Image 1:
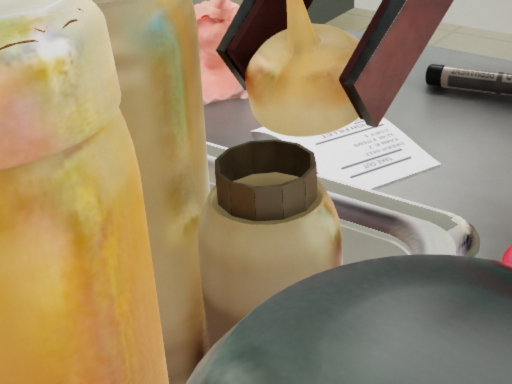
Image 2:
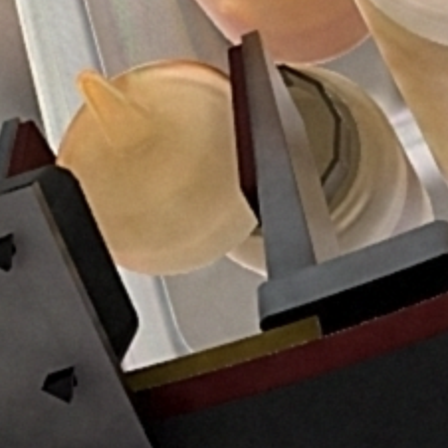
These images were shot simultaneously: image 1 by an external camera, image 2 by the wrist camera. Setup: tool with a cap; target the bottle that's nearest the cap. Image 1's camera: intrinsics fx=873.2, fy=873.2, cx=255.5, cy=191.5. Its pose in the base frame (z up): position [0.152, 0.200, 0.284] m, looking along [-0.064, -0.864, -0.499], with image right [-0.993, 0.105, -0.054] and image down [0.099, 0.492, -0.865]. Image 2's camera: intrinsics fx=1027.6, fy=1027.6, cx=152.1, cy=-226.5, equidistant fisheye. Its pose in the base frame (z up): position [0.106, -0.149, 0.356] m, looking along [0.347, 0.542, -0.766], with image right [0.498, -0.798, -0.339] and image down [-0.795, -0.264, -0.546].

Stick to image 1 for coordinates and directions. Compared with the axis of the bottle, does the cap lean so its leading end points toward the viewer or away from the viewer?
away
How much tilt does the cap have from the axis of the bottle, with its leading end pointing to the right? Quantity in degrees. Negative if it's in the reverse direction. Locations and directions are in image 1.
8
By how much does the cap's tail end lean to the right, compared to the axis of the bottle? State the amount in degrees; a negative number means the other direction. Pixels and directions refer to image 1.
-8
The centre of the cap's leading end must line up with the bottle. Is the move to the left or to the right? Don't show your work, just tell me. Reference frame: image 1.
left
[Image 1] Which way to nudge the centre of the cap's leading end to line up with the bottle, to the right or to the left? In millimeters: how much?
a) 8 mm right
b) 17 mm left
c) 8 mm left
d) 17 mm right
b
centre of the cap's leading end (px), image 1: (312, 97)
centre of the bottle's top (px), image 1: (265, 162)
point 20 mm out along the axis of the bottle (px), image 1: (262, 110)
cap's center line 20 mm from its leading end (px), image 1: (303, 49)
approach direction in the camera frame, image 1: [0.05, 0.86, 0.50]
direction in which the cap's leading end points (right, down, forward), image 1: [0.19, 0.72, 0.67]
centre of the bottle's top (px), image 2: (260, 139)
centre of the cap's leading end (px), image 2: (179, 180)
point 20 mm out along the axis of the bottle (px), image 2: (236, 116)
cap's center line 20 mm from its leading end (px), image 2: (136, 134)
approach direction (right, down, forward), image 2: [0.34, 0.55, 0.77]
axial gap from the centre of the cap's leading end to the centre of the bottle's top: 24 mm
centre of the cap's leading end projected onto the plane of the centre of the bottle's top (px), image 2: (214, 202)
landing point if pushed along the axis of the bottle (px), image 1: (314, 160)
